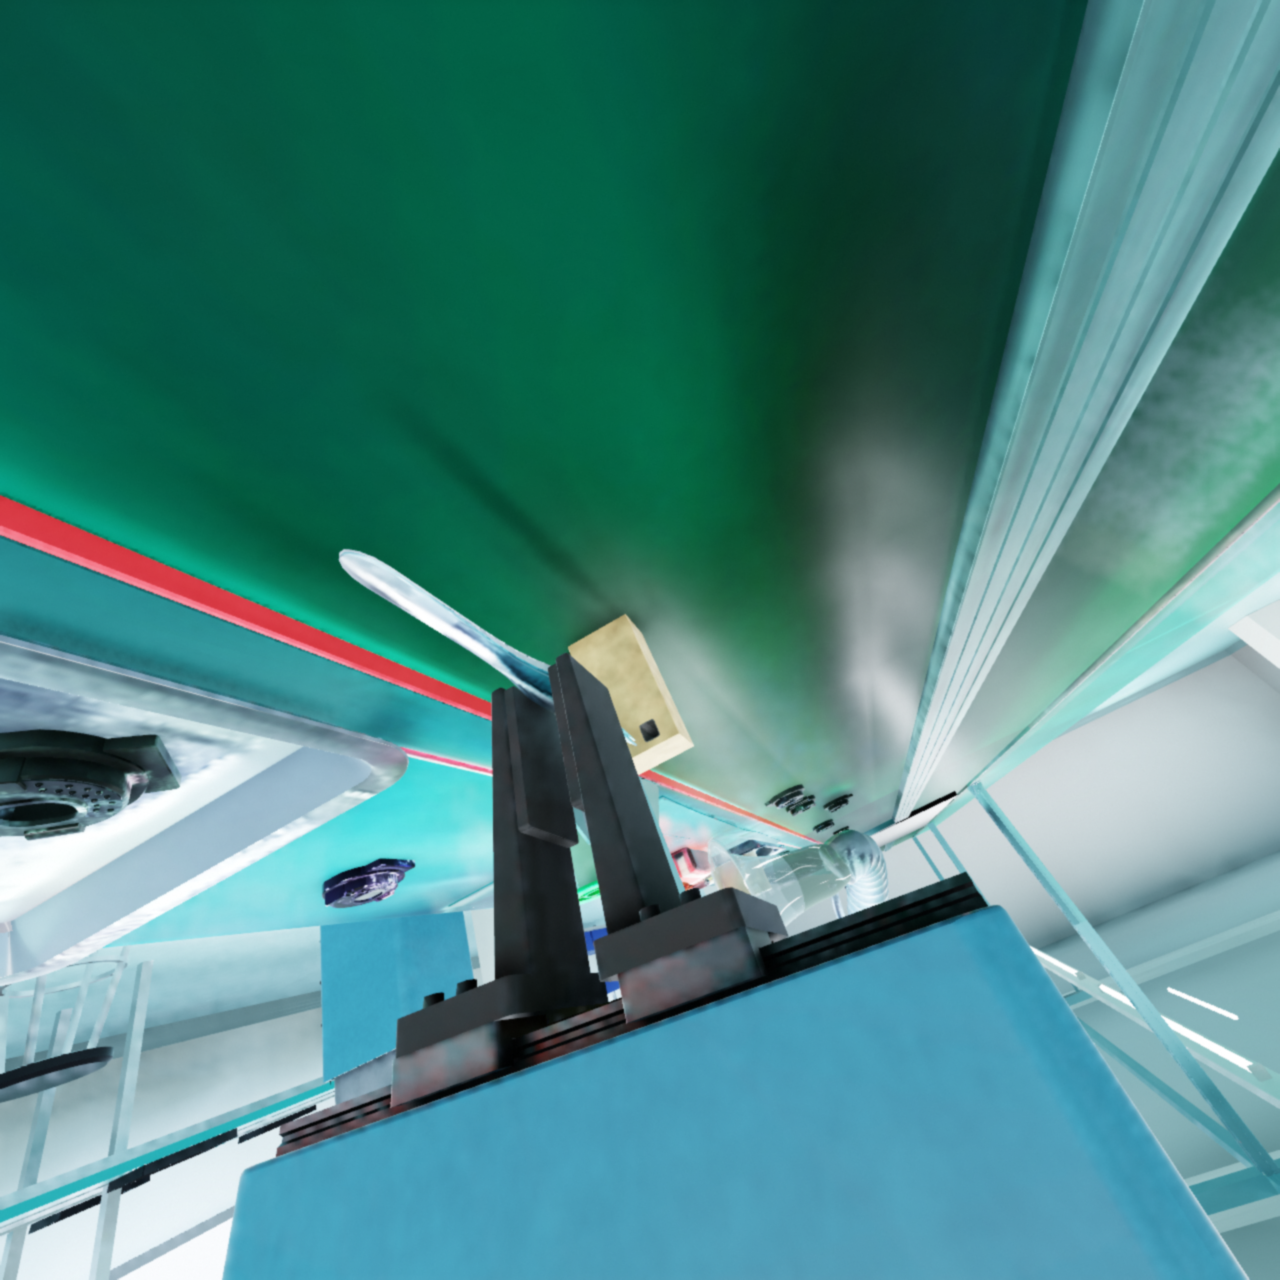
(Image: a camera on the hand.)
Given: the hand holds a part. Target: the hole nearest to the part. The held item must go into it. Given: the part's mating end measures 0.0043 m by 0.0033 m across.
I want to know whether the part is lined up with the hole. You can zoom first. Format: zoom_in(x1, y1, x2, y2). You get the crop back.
zoom_in(580, 690, 680, 790)
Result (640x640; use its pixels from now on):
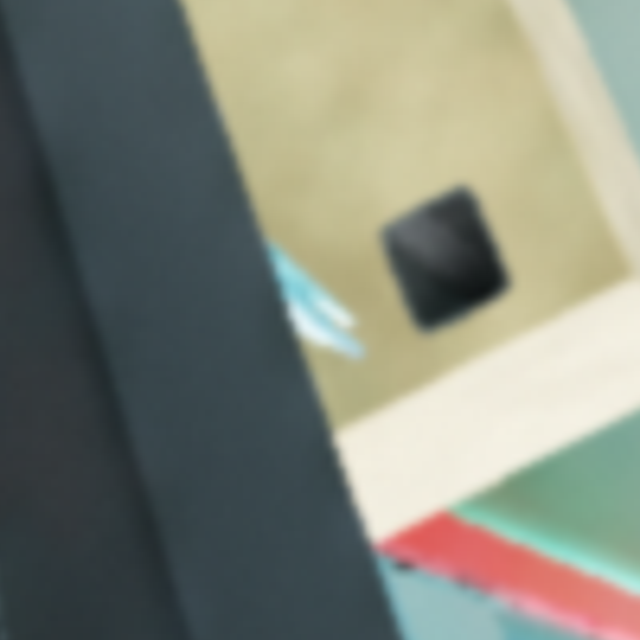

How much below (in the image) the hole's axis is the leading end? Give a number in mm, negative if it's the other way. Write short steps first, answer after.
Leading end at (354, 336), hole at (444, 259)
Gap along the axis ≈ 1.7 mm
Pushed straight in, it lands at (364, 342)
Its miss has a component of 75.0 px toward the bottom of the picture
Scale that way ≈ 16.09 px/mm
Offset = 75.0 / 16.09 = 4.7 mm
So: 4.7

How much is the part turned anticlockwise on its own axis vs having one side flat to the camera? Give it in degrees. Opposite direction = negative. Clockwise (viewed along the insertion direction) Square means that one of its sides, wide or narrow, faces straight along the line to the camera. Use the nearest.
-35

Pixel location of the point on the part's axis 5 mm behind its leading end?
(318, 312)

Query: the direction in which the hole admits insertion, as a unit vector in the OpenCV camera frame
[0.36, 0.41, 0.84]

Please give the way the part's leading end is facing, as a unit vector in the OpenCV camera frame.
[0.42, 0.44, 0.80]

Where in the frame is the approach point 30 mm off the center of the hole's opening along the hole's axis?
(252, 116)

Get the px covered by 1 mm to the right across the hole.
15.4

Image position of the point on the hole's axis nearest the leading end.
(435, 252)

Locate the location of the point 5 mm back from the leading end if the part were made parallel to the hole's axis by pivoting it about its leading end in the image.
(323, 316)
